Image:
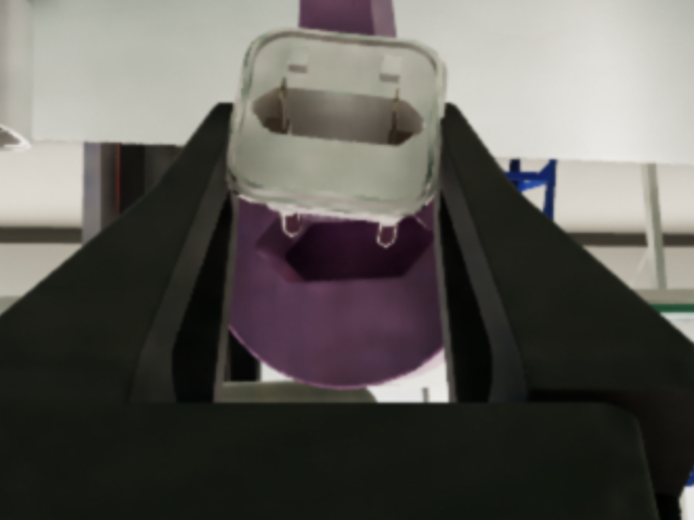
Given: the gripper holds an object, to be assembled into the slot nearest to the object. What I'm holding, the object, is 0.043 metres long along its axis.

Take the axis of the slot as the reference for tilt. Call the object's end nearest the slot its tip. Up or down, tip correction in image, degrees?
Up 22°

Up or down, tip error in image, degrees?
Down 22°

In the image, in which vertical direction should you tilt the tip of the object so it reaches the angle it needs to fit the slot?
Up

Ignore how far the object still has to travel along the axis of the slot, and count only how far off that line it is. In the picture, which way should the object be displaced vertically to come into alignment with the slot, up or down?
Down

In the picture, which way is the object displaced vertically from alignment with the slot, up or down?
Up

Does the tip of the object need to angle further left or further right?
Further right
